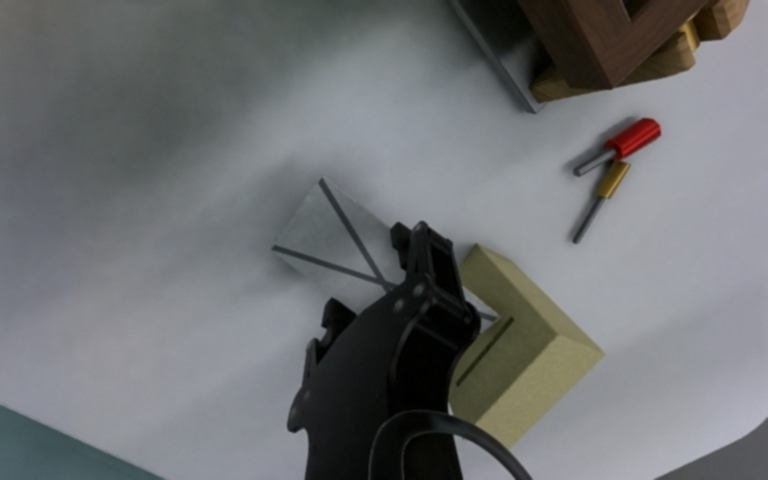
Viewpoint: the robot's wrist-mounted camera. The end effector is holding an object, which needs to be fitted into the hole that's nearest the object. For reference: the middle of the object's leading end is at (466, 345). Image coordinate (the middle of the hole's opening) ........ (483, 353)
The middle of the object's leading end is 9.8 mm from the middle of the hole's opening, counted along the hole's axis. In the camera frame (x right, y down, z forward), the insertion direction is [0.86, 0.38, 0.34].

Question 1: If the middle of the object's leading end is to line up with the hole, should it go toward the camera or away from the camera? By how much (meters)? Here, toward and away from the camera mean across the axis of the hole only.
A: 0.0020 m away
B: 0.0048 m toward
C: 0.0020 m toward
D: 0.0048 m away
B
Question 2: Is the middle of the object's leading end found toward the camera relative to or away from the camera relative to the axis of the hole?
Away
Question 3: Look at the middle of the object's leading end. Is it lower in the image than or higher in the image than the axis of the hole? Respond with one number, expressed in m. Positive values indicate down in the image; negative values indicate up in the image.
-0.0010
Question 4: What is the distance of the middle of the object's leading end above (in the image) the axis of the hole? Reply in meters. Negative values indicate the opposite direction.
0.0010
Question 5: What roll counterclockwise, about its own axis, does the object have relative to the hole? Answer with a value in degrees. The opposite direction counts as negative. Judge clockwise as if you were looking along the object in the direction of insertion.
-4.7
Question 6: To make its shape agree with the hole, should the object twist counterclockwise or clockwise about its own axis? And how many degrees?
Counterclockwise, 4.7°
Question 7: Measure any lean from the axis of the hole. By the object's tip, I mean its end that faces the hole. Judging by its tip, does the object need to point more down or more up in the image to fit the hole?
up
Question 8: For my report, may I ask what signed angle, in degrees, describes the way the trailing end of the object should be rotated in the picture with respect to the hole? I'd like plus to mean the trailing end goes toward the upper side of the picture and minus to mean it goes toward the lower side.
-17.0°
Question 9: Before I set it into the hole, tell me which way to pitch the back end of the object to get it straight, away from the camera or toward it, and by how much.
Toward the camera by 8.7°
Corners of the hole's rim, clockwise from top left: (511, 315), (514, 319), (457, 387), (455, 382)
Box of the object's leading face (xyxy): [434, 315, 501, 372]
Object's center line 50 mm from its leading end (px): (401, 295)
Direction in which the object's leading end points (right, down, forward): [0.78, 0.61, 0.12]
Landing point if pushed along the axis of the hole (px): (478, 349)
